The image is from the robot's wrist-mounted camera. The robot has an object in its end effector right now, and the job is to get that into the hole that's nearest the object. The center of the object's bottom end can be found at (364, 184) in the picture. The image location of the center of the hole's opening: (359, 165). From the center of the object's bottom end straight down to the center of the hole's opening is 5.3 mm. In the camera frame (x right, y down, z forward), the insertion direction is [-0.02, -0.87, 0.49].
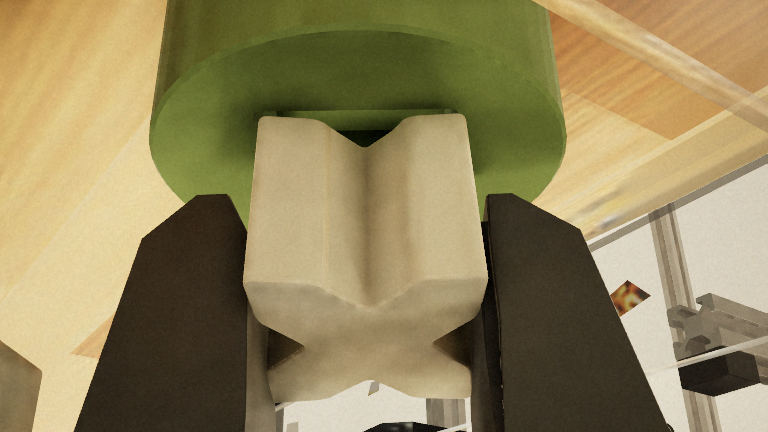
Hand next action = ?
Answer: Swing the object's tail end 12° to the far side, pivoting on its leading end. Move the object 1 mm left and 4 mm to the far side. Then push it straight in.
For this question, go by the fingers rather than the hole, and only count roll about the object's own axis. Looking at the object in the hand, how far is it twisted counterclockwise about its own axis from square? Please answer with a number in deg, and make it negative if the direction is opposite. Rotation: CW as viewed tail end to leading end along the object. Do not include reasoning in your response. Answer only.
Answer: -2
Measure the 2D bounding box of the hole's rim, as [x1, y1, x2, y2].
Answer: [251, 108, 461, 213]
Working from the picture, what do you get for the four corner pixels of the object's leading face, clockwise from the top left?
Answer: (258, 114), (468, 111), (454, 244), (276, 247)
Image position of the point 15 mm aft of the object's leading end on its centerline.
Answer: (366, 277)
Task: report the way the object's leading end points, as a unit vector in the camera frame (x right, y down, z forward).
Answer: [-0.03, -0.75, 0.66]
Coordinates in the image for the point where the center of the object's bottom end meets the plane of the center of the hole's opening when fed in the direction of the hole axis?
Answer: (364, 150)
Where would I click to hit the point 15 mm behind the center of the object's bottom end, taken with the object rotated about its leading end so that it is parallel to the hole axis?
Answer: (365, 292)
